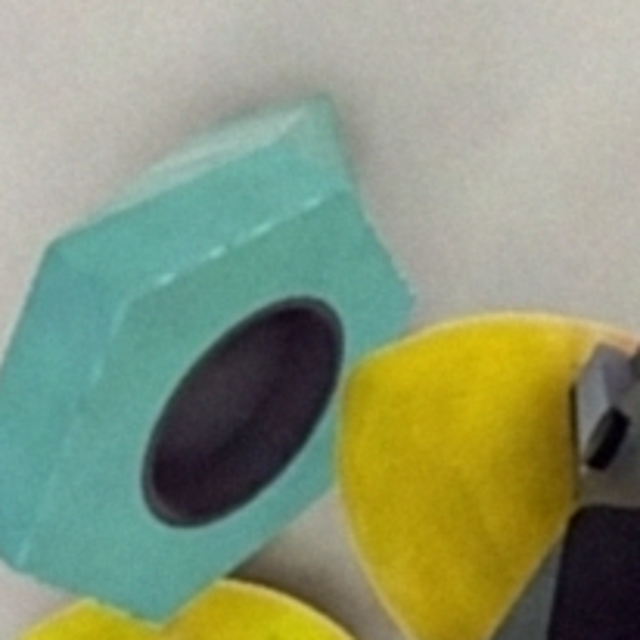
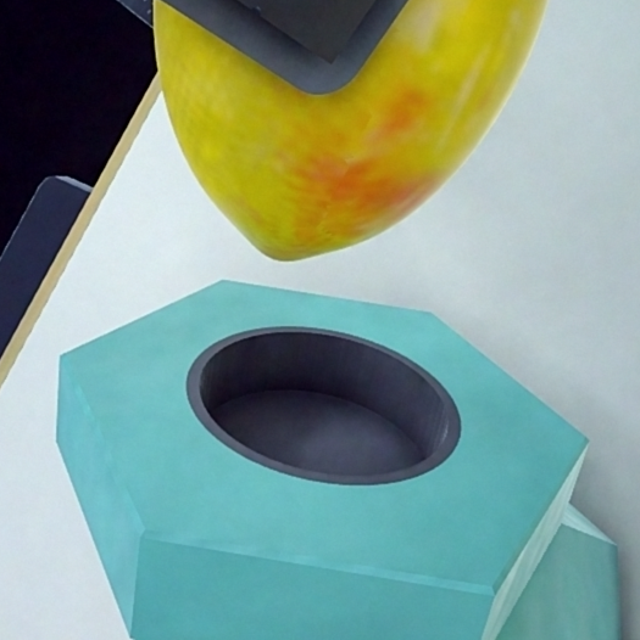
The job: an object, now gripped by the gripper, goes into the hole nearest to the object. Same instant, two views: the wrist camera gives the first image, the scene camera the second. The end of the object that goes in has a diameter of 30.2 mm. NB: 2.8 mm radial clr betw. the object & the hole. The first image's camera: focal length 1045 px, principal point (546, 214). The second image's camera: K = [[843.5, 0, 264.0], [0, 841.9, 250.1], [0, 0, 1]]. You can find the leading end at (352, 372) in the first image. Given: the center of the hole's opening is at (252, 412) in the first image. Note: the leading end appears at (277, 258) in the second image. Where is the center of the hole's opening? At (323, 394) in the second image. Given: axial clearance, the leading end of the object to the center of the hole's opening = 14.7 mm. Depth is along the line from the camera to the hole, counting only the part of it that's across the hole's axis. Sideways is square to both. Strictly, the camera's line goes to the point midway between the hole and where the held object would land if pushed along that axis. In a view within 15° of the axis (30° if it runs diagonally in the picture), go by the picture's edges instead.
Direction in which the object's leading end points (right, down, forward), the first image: [-0.82, -0.46, 0.33]
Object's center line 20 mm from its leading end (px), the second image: (311, 131)
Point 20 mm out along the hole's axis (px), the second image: (347, 267)
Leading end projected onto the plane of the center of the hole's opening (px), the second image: (264, 343)
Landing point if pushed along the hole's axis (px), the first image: (279, 324)

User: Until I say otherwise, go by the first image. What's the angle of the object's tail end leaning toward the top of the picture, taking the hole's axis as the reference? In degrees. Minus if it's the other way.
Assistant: -0.4

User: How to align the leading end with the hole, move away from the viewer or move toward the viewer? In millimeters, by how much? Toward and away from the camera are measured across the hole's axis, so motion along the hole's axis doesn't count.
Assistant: Away, 8.3 mm

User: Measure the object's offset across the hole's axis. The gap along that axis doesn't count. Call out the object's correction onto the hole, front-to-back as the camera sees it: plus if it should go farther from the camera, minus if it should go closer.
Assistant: +8.3 mm

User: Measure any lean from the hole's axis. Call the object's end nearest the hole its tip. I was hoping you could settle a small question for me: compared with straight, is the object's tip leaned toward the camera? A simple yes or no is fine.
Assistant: Yes

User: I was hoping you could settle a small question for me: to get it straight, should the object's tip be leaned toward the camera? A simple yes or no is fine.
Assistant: No
